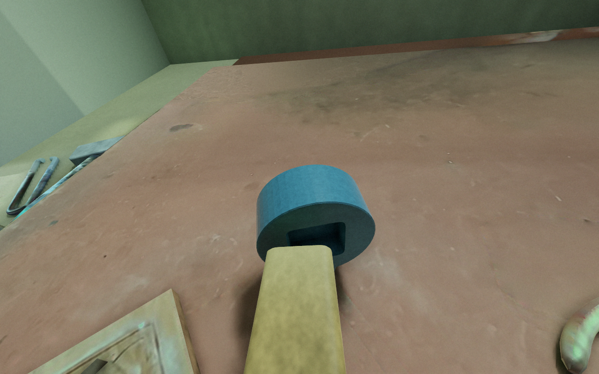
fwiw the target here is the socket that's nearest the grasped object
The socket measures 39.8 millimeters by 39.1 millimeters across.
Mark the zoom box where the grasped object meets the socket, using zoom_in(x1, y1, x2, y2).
zoom_in(210, 154, 430, 374)
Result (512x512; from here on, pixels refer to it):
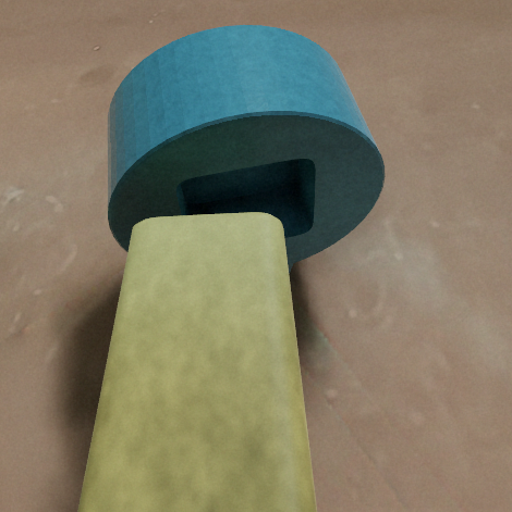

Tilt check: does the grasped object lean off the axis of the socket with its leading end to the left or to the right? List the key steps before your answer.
Leading end at (213, 252)
30 mm back along its center line: (210, 374)
If it were straight, that would be at (233, 375)
The difference has a component of 22.0 px to the left
At about 4.54 px/mm, that's 22.0 / 4.54 = 4.8 mm
Its tail end leans asin(4.8 / 30) = 9° that way, so its leading end points to the right
Final answer: Right

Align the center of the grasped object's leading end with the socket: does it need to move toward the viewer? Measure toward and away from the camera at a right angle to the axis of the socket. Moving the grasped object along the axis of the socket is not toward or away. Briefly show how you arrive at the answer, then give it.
Leading end at (213, 252), socket at (249, 209)
Gap along the axis ≈ 15.6 mm
Pushed straight in, it lands at (205, 202)
Its miss has a component of 15.1 px toward the viewer
Scale that way ≈ 1.96 px/mm
Offset = 15.1 / 1.96 = 7.7 mm
Final answer: No

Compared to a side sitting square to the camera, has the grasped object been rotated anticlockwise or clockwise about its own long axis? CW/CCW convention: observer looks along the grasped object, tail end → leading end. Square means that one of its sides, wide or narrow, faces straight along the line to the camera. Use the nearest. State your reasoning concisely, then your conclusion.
Across its leading end, its midline runs from (147, 255) to (282, 249)
Square to the camera, that would run from (146, 250) to (281, 254)
So it's rolled about 8° anticlockwise
Final answer: Anticlockwise

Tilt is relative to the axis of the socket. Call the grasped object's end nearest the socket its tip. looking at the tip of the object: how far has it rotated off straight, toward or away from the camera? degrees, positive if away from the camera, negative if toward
+4°

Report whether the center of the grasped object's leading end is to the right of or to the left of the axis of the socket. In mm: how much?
Left, 11.8 mm

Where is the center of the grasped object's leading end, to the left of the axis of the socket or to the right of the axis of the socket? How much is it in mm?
Left, 11.8 mm

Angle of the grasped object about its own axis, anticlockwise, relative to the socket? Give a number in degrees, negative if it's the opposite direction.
1

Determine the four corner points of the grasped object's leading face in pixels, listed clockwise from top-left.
(132, 214), (278, 206), (285, 285), (160, 290)

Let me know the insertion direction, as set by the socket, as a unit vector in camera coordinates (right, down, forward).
[-0.14, -0.67, 0.73]

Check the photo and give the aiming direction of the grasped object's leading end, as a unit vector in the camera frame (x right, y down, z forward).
[0.03, -0.65, 0.76]

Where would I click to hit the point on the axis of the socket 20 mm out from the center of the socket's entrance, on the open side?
(263, 273)

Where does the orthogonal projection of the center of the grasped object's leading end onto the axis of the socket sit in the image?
(260, 258)
